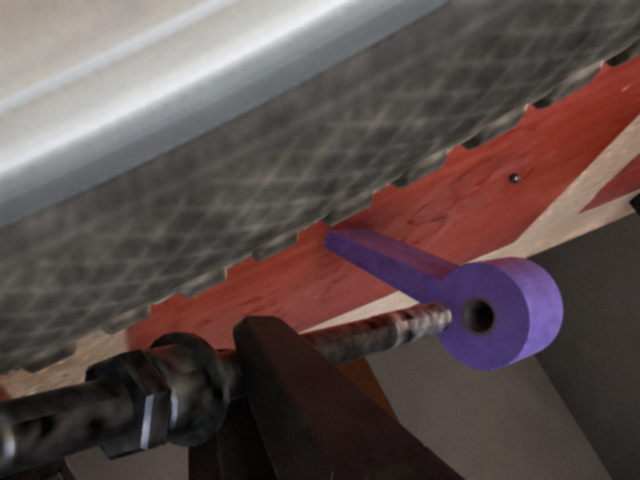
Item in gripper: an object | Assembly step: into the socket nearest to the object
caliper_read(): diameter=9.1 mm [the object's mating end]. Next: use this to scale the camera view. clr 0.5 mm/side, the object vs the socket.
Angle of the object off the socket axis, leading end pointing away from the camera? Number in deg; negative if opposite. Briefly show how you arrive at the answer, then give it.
If it were straight, the object would be seen about 32° from end-on
It's seen about 24° from end-on
Its rear end leans 32 - 24 = 8° toward the camera, so its leading end points away from the camera
Answer: 8

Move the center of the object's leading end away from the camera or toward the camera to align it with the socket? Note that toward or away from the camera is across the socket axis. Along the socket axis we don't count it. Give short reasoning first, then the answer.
Leading end at (439, 316), socket at (478, 316)
Gap along the axis ≈ 16.3 mm
Pushed straight in, it lands at (465, 309)
Its miss has a component of 10.6 px away from the camera
Scale that way ≈ 2.79 px/mm
Offset = 10.6 / 2.79 = 3.8 mm
Answer: Toward

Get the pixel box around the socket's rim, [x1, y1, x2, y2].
[464, 300, 493, 332]

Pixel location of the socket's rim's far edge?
(464, 320)

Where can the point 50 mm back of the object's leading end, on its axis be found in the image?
(357, 339)

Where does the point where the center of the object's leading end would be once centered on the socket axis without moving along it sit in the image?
(452, 323)

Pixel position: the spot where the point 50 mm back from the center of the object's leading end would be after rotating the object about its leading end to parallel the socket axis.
(334, 343)
